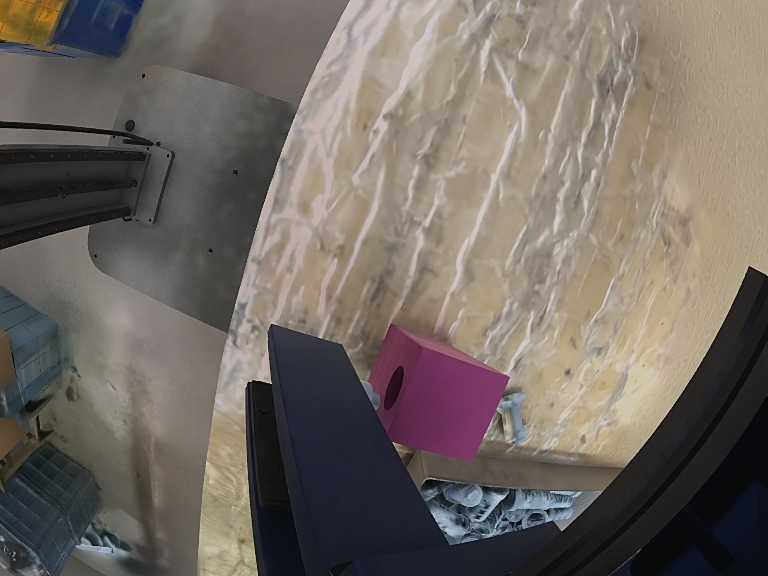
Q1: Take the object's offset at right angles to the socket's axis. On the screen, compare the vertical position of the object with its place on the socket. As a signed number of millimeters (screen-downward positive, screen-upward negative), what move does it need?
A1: -8 mm

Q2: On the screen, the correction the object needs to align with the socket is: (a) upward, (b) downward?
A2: (a) upward

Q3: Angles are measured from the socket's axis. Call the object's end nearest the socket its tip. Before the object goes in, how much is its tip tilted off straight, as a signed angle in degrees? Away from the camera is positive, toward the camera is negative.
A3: +8°

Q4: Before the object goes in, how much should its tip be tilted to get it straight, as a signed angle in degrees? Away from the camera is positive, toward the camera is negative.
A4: -8°

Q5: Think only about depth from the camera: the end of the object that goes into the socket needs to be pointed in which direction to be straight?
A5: Toward the camera
